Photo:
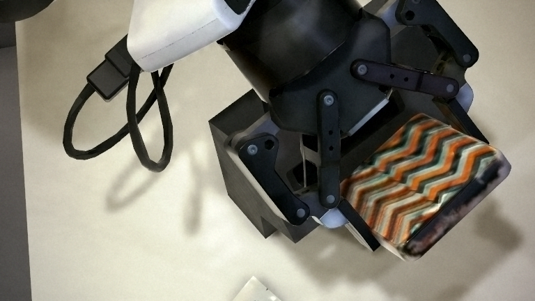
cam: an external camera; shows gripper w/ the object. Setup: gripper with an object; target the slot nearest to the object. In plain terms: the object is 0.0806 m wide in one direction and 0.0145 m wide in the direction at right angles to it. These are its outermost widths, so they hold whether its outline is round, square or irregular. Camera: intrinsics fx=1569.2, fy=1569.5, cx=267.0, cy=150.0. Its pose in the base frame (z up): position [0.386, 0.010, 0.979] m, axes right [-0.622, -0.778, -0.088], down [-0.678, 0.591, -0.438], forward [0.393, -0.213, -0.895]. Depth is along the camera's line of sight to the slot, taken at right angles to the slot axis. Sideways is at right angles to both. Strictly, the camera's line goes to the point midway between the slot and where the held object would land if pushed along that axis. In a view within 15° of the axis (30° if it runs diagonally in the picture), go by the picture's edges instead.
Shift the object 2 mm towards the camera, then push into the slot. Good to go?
Not yet. Tilt the object's rear end 2° down in the image and 12° away from the camera, pivoting on its leading end. Twist it 7° clockwise, as seen from its rear end. Then make that move, and slide it straight in.
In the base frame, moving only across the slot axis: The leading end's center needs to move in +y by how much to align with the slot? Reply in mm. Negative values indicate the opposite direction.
1
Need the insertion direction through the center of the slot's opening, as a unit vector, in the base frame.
[0.86, 0.00, -0.51]
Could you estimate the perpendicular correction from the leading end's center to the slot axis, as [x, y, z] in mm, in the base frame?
[1.2, 0.6, 2.0]
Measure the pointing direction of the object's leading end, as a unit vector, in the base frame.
[0.74, -0.05, -0.67]
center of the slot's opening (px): (346, 140)
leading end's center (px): (377, 162)
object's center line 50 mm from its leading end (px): (413, 183)
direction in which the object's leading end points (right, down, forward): [-0.36, -0.24, 0.90]
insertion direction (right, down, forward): [-0.49, -0.36, 0.79]
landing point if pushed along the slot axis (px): (348, 142)
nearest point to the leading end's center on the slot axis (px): (375, 160)
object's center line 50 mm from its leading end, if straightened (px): (424, 193)
